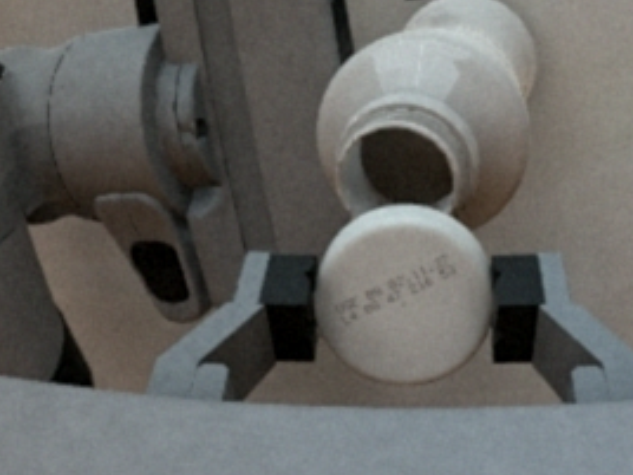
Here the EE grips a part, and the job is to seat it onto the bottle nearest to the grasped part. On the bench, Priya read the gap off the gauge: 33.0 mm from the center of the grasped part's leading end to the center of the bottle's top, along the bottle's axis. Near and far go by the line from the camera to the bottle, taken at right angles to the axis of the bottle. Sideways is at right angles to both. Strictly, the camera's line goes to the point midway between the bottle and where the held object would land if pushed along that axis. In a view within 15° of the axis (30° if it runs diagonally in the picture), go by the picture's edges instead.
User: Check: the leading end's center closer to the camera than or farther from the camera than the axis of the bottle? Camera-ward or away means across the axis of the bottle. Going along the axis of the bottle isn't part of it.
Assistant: Farther

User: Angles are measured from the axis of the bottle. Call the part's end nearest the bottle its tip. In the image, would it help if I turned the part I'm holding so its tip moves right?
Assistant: Yes

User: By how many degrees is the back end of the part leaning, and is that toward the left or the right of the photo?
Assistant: 4°, toward the right.

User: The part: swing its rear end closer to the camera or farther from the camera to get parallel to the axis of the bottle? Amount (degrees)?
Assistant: Farther, 13 degrees

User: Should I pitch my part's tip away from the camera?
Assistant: No.

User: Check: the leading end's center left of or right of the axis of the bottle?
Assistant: Right

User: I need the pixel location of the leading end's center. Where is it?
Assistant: (405, 288)

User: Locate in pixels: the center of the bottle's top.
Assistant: (396, 184)

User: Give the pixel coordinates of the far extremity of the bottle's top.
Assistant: (372, 236)

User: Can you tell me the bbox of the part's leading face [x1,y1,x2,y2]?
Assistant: [319, 204, 491, 366]

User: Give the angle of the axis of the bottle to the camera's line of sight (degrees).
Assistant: 23 degrees

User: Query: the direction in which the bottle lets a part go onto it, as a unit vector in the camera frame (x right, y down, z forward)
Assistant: [0.17, -0.20, 0.96]

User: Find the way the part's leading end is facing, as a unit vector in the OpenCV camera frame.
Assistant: [0.02, -0.03, 1.00]

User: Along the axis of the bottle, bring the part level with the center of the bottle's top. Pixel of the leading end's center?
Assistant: (428, 231)
